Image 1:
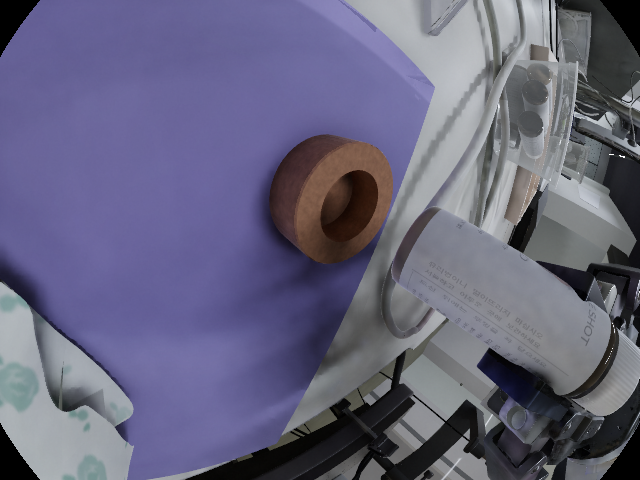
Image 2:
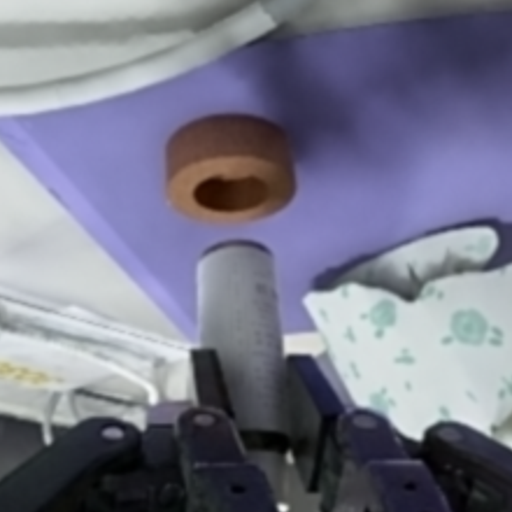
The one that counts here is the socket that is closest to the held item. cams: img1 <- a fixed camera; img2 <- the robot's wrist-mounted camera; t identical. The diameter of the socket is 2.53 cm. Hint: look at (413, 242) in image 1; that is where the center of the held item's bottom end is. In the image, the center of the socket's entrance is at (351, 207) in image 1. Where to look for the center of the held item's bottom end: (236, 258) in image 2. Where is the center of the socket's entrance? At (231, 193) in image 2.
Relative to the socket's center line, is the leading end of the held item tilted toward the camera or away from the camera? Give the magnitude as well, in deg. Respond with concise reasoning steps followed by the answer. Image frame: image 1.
If it were straight, the held item would be seen about 65° from end-on
It's seen about 74° from end-on
Its tail end leans 74 - 65 = 9° away from the camera, so its leading end points toward the camera
Answer: Toward, 9 deg
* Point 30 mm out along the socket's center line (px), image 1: (428, 250)
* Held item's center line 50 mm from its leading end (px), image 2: (244, 415)
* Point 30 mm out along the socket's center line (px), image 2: (236, 279)
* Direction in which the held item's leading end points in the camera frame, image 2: [0.03, -0.88, 0.48]
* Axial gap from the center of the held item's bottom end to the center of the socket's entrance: 24.1 mm
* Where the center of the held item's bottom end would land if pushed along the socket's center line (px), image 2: (231, 190)
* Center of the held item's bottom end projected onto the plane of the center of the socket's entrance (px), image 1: (355, 209)
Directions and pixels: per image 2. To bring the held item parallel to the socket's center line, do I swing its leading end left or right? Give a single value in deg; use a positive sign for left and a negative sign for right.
-1
